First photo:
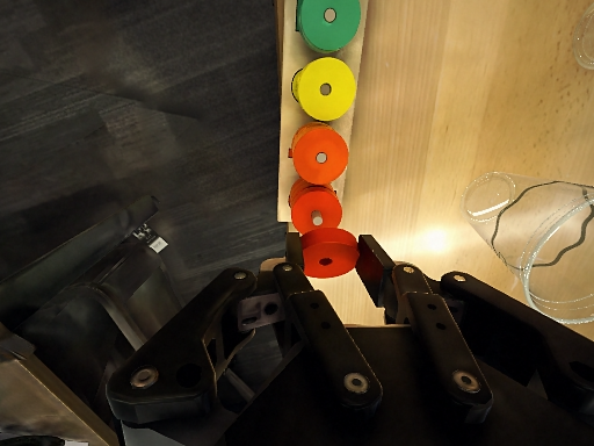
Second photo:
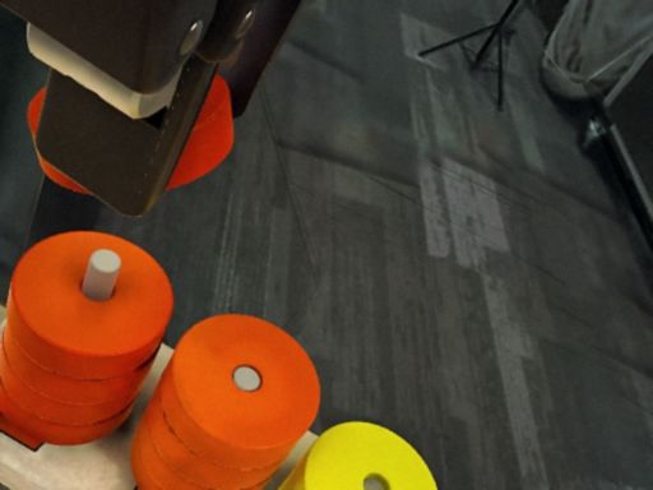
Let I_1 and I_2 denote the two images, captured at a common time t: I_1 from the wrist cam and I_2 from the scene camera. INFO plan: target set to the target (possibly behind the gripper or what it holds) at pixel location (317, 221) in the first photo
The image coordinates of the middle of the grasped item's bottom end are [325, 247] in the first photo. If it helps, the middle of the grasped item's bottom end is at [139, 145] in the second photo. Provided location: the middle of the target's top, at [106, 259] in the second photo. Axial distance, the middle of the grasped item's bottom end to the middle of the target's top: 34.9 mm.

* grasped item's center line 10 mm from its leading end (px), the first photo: [327, 261]
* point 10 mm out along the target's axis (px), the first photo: [319, 227]
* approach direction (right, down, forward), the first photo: [-0.05, -0.42, 0.91]
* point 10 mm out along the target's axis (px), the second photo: [115, 230]
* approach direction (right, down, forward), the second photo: [-0.39, 0.65, 0.65]
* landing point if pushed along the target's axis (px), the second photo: [103, 259]
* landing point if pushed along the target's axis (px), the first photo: [318, 222]
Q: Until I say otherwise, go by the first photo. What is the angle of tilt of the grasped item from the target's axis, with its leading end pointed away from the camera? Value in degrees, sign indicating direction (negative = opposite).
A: -24.2
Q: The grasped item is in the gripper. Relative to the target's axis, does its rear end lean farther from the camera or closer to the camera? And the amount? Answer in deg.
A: 24.2° farther
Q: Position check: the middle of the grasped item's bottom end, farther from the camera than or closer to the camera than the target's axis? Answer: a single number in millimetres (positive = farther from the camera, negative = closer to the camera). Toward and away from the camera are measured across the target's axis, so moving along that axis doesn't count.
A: +1
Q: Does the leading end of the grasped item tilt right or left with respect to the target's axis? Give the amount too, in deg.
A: 6.9° right
